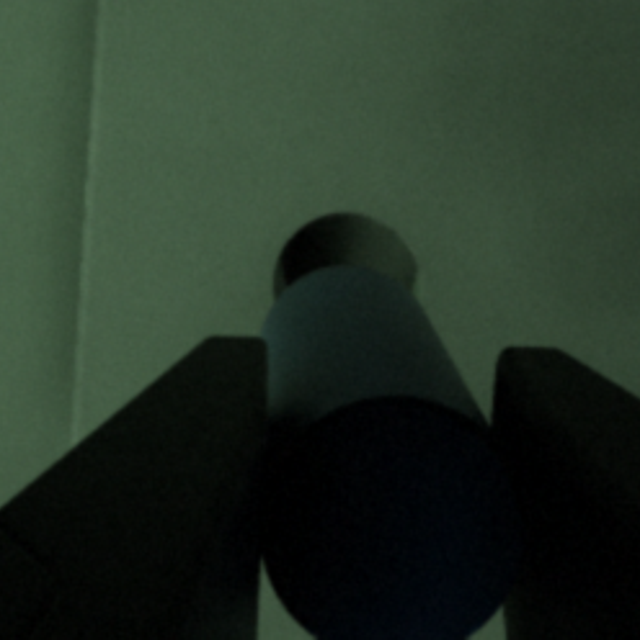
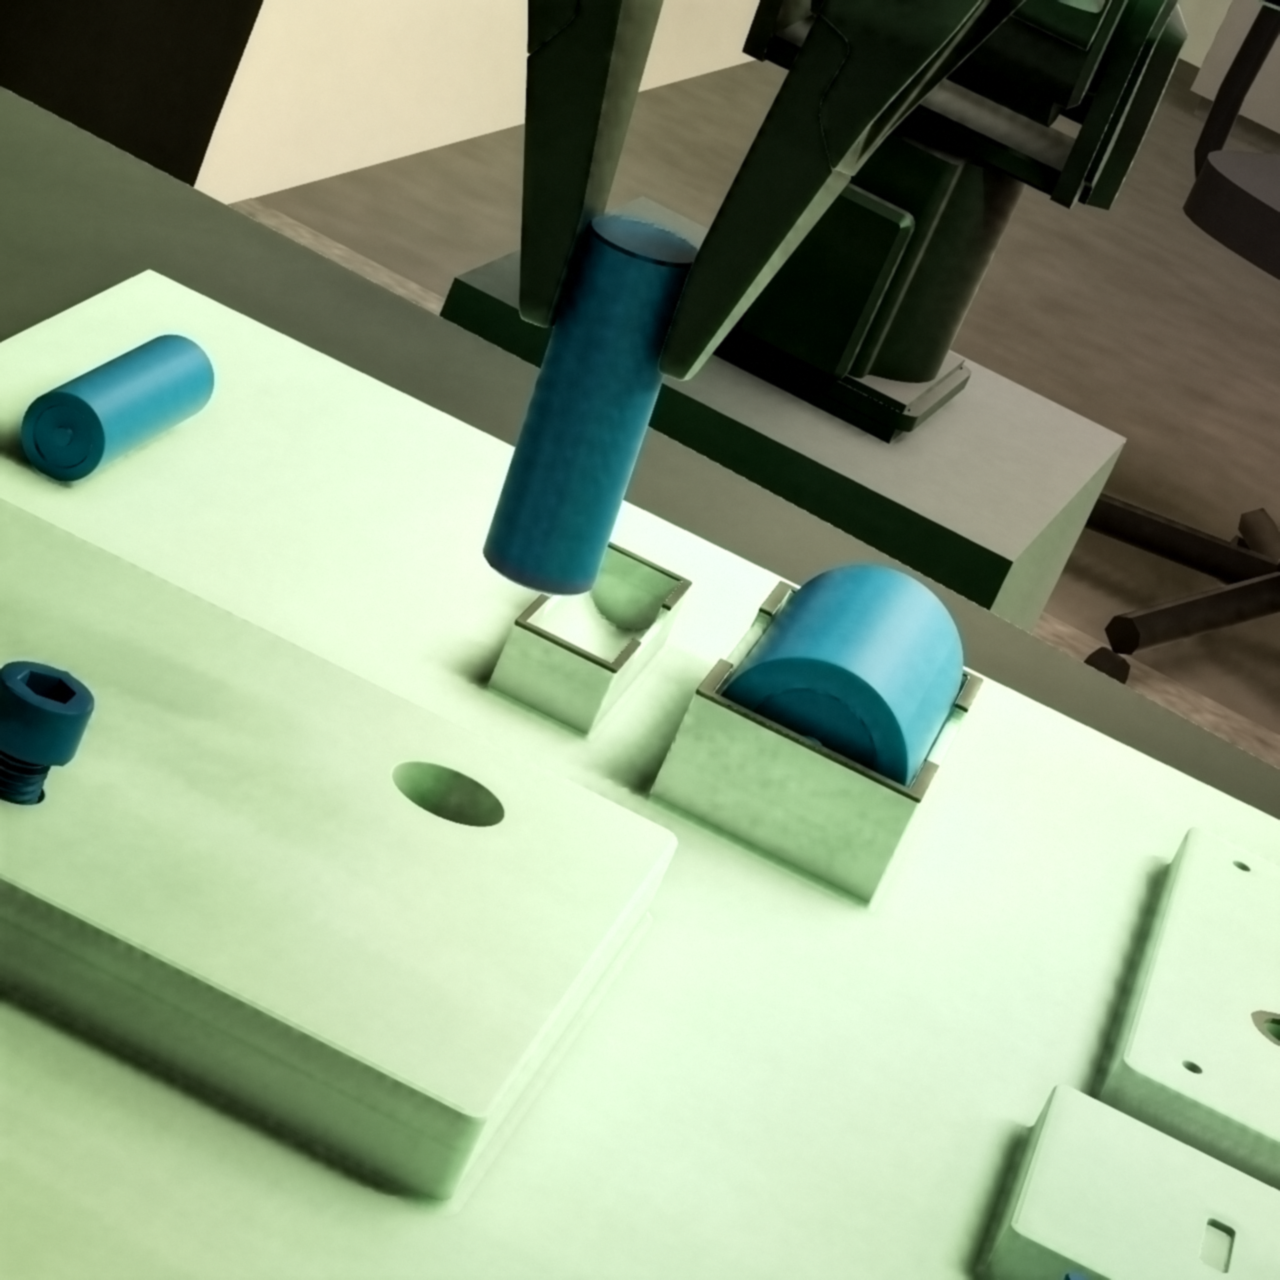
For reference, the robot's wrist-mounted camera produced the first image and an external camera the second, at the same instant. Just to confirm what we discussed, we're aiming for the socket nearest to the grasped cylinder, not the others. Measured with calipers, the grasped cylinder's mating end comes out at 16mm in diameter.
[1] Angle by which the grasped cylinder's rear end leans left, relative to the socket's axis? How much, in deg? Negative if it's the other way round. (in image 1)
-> -5
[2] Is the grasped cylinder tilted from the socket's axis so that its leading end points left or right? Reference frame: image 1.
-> left
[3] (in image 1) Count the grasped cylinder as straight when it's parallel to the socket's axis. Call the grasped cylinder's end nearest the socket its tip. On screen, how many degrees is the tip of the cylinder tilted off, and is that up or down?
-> 3°, down
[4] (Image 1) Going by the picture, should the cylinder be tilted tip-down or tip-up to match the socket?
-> tip-up
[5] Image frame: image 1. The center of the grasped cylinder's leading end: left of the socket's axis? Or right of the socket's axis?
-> right
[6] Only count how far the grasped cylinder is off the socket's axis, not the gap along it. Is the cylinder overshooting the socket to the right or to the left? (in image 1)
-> right
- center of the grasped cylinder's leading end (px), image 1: [346, 351]
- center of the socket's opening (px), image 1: [347, 285]
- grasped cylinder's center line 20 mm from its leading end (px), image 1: [360, 405]
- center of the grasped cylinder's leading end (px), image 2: [537, 569]
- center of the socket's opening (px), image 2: [448, 793]
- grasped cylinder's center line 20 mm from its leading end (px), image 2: [580, 439]
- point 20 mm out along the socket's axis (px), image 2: [500, 671]
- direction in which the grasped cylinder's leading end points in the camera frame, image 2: [-0.30, 0.87, 0.39]
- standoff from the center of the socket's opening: 36.7 mm
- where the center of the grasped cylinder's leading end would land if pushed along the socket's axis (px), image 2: [440, 795]
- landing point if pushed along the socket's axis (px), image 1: [354, 268]
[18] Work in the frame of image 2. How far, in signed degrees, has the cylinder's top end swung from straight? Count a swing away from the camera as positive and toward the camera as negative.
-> -2°
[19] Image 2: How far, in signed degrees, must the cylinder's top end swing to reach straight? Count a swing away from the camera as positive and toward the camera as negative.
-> +2°
